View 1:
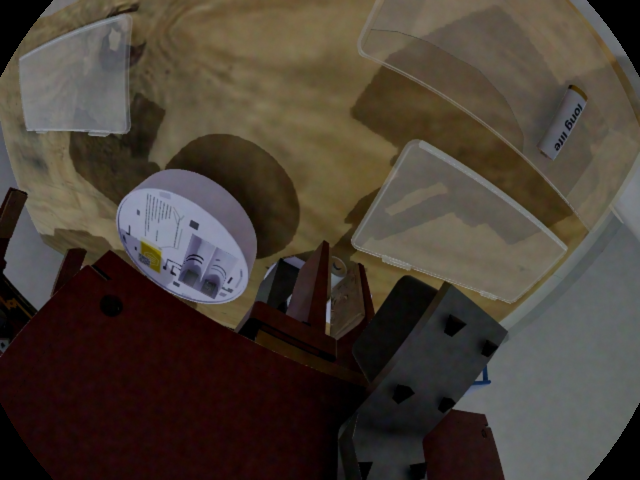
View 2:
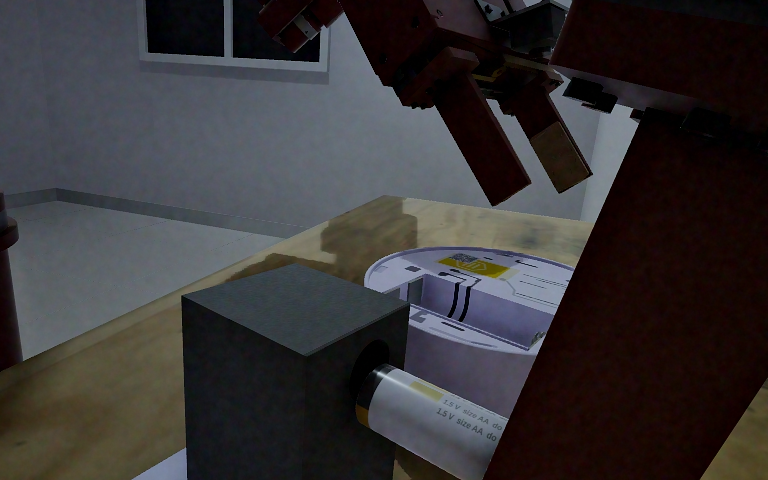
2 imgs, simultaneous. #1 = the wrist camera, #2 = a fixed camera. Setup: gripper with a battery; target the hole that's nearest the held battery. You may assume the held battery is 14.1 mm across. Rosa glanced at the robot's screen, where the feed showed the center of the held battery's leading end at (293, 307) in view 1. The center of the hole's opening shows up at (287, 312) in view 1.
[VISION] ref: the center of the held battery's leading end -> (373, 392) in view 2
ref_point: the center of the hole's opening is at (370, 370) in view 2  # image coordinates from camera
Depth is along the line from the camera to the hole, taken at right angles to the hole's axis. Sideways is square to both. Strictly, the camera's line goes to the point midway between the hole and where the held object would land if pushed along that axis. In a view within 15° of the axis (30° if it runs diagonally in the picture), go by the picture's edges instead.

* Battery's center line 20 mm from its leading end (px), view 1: (309, 292)
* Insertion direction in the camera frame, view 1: [-0.54, 0.61, 0.58]
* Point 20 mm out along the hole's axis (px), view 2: (446, 406)
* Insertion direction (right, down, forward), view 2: [-0.81, -0.22, 0.55]
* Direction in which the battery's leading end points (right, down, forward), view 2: [-0.81, -0.24, 0.53]
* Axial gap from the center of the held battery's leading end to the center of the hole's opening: 3 mm
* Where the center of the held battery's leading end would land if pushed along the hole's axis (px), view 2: (363, 387)
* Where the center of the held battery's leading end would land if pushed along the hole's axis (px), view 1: (291, 309)

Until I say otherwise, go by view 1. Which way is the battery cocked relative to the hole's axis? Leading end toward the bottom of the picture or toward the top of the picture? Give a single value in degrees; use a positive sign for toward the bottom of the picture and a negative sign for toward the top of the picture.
1

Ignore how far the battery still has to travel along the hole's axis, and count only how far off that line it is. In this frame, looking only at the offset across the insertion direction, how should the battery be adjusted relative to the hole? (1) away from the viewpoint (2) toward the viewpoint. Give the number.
2

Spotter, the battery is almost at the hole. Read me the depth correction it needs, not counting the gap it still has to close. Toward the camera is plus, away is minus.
+4 mm

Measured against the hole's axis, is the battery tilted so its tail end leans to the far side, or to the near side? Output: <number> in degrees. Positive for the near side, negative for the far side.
-1

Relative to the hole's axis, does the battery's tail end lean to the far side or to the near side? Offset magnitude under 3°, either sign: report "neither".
neither
